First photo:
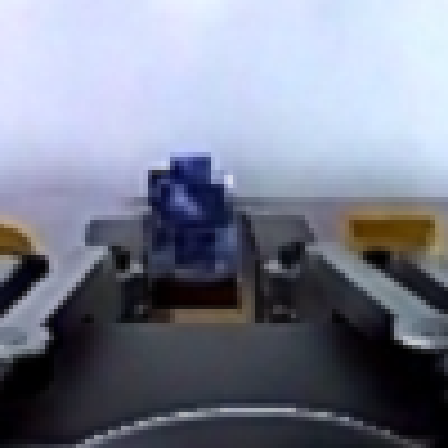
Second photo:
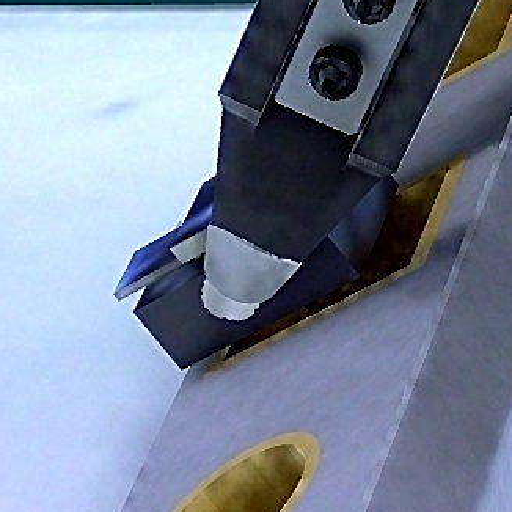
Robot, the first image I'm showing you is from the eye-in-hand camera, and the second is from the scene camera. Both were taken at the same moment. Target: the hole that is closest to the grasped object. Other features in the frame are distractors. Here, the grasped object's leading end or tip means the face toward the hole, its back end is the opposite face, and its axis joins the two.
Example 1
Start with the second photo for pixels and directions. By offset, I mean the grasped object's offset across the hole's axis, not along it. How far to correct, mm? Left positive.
-4.9 mm
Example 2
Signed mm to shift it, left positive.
-4.9 mm
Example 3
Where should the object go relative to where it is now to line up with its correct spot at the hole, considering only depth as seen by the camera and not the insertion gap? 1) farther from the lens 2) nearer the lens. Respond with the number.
2
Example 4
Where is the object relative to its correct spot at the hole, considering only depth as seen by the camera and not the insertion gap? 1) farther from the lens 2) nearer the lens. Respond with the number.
1
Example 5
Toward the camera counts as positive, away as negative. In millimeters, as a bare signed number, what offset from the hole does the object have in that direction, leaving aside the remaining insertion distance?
-1.6
